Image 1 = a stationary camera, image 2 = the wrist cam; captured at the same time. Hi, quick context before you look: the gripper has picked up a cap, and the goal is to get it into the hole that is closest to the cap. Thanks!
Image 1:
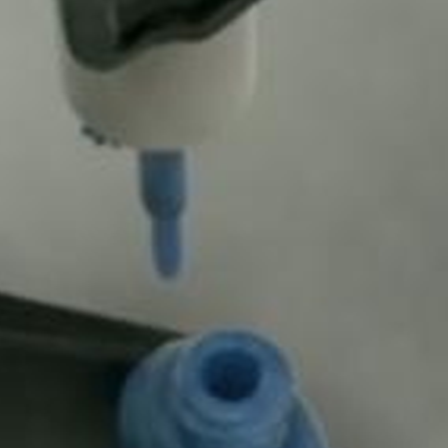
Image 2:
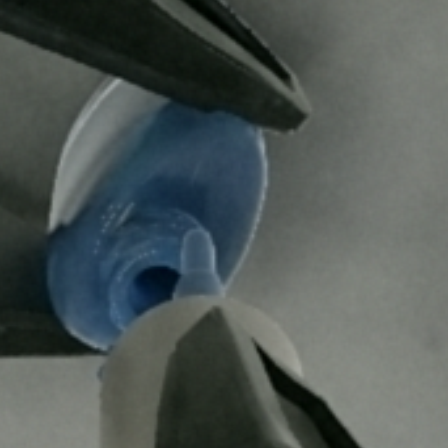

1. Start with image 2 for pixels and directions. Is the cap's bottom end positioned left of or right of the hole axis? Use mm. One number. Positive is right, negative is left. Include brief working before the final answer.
Leading end at (197, 236), hole at (159, 294)
Gap along the axis ≈ 6.9 mm
Pushed straight in, it lands at (195, 212)
Its miss has a component of 39.2 px right
Scale that way ≈ 9.54 px/mm
Offset = 39.2 / 9.54 = 4.1 mm
Answer: 4.1
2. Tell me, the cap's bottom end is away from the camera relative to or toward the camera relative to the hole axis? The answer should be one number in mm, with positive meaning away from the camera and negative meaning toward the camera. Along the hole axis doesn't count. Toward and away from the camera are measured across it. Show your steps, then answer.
Image 2: leading end at (197, 236), hole at (159, 294)
Image 1: leading end at (168, 276), hole at (231, 374)
Let g be the gap along the axis, d the offset away from image 2's camera, and s the offset to the right in image 2
s ≈ 4.1 mm
In image 2 it looks -5.7 mm out along the axis: 0.39 g + 0.92 d - 0.02 s = -5.7
In image 1 it looks 9.9 mm out along the axis: 0.48 g - 0.37 d + 0.8 s = 9.9
Solving: g = 6.8 mm, d = -9.0 mm
Answer: -9.0
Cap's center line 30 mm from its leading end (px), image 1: (159, 101)
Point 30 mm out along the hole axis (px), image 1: (233, 215)
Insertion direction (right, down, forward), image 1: [-0.14, 0.47, 0.87]
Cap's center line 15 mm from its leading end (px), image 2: (199, 295)
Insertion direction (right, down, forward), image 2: [-0.10, -0.24, 0.97]
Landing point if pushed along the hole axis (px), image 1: (170, 310)
